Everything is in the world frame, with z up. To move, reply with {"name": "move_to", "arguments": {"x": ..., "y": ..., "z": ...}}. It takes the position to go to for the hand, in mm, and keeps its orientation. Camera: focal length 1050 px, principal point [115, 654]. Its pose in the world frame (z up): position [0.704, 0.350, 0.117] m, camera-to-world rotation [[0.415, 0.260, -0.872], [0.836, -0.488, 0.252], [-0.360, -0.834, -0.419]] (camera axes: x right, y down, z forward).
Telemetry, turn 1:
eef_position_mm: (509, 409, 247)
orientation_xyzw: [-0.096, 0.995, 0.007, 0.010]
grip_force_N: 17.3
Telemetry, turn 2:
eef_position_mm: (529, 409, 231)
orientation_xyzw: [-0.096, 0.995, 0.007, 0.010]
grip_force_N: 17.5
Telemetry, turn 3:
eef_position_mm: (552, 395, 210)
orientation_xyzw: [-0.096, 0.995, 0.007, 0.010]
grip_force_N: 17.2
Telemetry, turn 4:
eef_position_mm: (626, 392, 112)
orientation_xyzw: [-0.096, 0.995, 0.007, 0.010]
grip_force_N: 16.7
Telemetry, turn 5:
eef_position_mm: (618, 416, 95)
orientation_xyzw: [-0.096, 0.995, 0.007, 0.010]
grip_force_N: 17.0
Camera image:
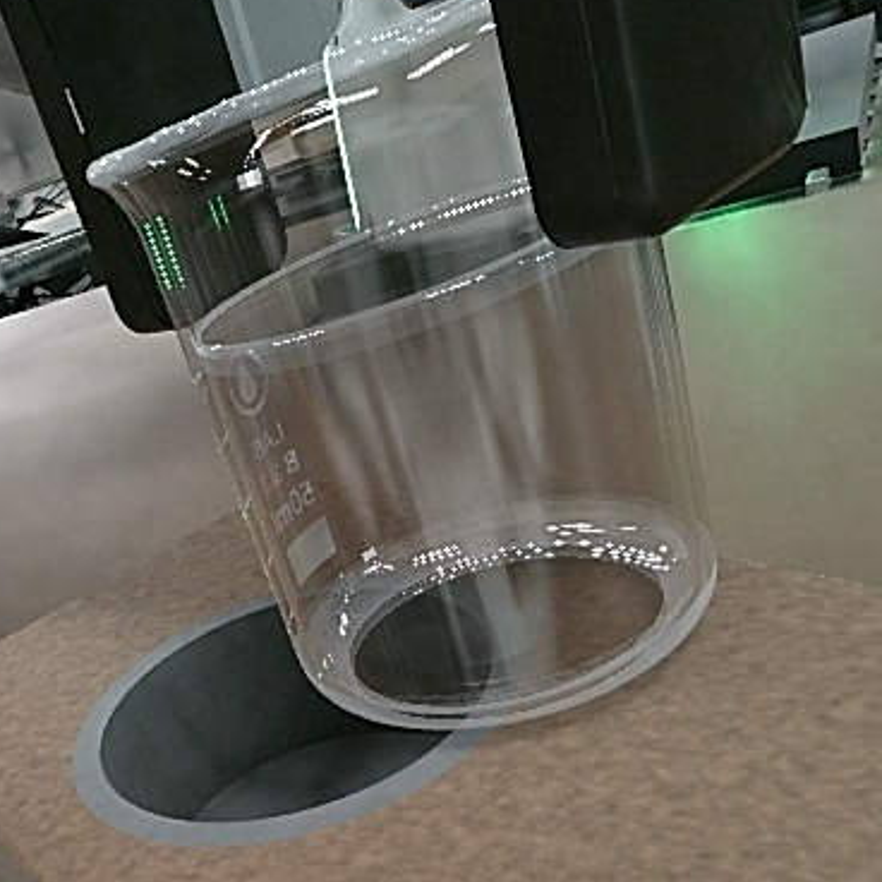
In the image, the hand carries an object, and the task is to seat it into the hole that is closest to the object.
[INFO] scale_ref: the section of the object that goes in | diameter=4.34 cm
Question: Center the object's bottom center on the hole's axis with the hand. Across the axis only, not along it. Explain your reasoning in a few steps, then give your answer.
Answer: Now at (618, 416, 95)
Move by (-14, -20, 0)
x: 618 - 14 = 604
y: 416 - 20 = 396
z: 95 + 0 = 95
=> {"name": "move_to", "arguments": {"x": 604, "y": 396, "z": 95}}

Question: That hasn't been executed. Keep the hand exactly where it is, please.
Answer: {"name": "move_to", "arguments": {"x": 618, "y": 416, "z": 95}}

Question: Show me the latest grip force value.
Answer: 17.0 N

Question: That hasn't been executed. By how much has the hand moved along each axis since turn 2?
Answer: (89, 7, -136)
